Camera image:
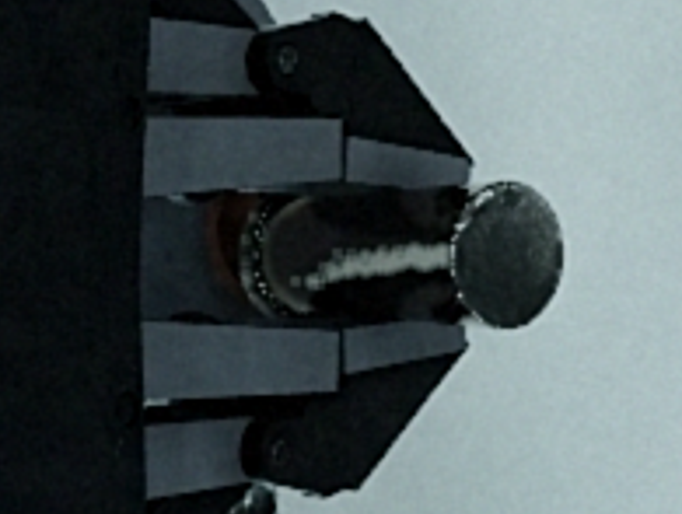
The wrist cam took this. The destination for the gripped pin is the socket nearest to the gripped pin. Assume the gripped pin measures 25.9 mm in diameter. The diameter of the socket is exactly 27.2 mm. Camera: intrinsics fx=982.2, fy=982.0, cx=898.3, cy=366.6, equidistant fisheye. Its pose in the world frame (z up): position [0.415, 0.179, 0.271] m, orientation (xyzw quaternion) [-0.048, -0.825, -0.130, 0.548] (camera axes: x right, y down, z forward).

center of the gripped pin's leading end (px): [298, 254]
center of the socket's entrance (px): [277, 224]
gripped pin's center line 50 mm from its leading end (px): [448, 254]
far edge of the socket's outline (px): [331, 233]
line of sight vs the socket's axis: 31 deg
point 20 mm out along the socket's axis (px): [332, 231]
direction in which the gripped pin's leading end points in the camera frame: [-0.87, -0.09, 0.48]
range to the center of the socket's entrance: 20.0 cm
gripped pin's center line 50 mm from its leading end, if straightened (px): [477, 284]
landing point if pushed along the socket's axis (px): [263, 248]
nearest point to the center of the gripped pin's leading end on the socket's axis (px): [312, 229]
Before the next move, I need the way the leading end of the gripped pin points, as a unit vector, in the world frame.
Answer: [-0.10, 0.10, -0.99]
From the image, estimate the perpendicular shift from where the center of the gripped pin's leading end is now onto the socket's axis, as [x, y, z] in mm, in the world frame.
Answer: [-3.5, -4.0, 0.0]
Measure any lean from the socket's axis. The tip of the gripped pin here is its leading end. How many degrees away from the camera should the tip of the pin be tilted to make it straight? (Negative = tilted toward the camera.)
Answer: -7°
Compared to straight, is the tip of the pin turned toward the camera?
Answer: No
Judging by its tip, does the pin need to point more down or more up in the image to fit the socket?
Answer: up
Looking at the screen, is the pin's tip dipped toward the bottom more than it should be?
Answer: Yes
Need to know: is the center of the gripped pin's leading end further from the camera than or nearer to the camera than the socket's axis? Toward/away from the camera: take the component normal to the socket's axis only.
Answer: nearer
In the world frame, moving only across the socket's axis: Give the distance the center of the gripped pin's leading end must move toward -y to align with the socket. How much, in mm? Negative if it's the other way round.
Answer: +4
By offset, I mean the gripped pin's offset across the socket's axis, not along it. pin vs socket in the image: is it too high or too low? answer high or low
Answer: low
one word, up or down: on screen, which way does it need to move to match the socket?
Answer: up
